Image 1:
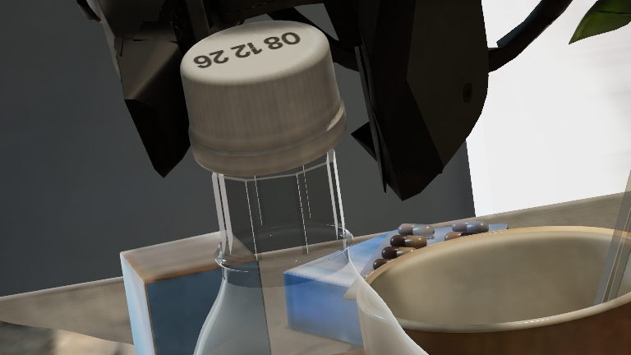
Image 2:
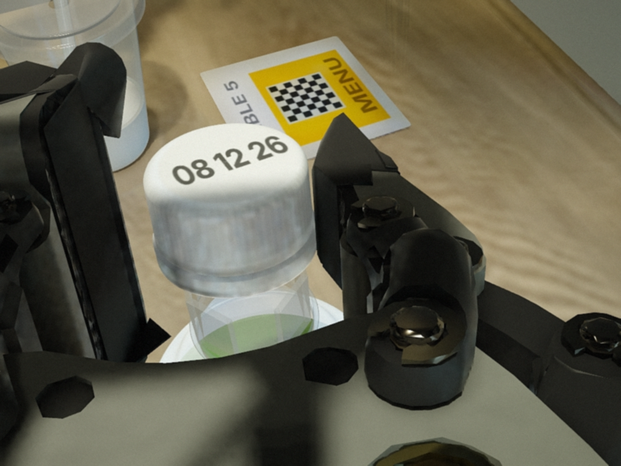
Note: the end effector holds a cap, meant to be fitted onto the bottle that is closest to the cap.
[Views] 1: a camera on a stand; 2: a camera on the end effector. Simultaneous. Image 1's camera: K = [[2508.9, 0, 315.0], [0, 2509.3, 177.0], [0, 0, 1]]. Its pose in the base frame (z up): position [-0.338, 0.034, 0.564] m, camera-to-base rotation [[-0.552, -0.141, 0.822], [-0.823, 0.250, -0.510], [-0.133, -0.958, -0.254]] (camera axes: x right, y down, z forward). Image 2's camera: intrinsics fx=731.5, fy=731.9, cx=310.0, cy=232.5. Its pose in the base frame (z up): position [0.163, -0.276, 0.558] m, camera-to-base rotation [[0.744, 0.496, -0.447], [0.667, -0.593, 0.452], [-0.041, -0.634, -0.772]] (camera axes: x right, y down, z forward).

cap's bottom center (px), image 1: [270, 142]
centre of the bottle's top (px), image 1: [273, 162]
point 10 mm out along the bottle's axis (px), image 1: [266, 115]
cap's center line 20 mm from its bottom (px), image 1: [253, 53]
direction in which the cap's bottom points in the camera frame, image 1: [0.16, 0.89, 0.44]
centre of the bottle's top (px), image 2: [243, 269]
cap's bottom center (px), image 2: [238, 248]
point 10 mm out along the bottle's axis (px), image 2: [237, 238]
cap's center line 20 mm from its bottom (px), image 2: [225, 165]
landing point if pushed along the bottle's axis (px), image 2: [241, 262]
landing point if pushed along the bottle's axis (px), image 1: [273, 164]
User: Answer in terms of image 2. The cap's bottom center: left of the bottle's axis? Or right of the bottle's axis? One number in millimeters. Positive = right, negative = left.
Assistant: -0.2
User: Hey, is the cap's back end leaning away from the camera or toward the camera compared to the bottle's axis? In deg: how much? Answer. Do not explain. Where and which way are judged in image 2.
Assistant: away, 11°
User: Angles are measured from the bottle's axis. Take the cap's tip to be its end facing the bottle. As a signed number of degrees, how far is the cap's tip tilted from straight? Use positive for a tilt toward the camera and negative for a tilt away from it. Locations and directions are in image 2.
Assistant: +11°
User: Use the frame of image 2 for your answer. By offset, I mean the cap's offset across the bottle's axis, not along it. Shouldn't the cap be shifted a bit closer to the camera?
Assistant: Yes
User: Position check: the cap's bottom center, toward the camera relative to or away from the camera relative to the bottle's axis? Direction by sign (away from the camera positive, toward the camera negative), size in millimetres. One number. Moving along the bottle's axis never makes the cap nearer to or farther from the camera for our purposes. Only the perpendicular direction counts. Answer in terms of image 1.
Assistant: -1.7
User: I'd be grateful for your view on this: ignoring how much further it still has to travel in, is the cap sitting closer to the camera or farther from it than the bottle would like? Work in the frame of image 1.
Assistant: closer
